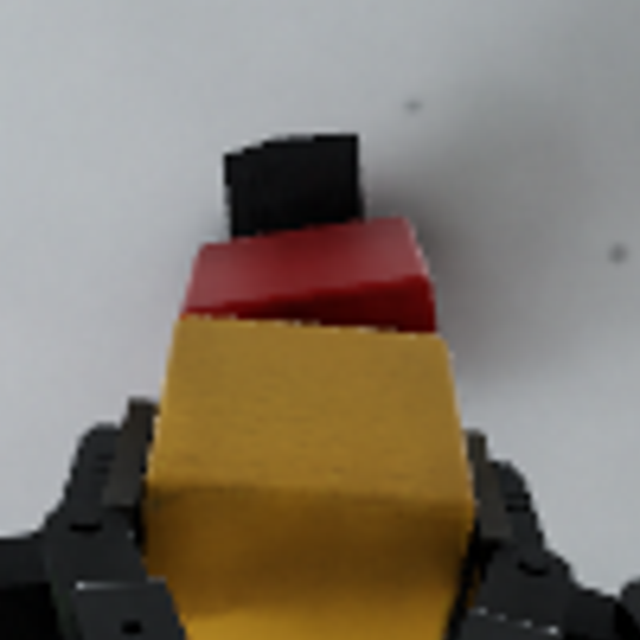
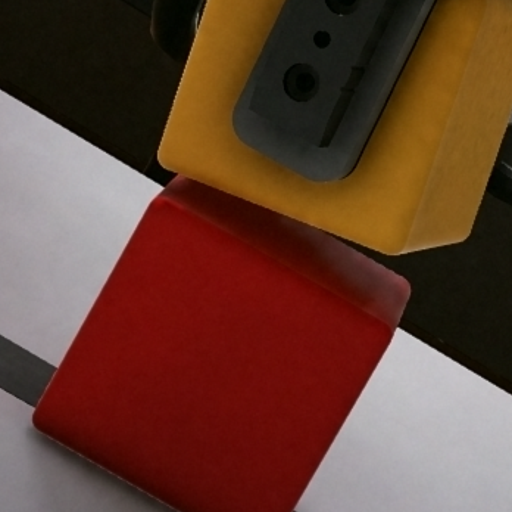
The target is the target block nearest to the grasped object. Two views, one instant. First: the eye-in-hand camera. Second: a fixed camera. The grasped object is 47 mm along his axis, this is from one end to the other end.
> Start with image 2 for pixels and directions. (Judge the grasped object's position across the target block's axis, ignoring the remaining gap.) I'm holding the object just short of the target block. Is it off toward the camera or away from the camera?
It's off away from the camera.

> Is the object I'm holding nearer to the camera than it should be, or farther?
It's farther than it should be.

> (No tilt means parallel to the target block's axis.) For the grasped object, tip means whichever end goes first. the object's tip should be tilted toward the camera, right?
no

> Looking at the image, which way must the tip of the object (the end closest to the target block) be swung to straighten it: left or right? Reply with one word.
left

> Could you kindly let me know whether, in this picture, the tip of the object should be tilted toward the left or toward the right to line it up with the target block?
The tip should be tilted toward the left.
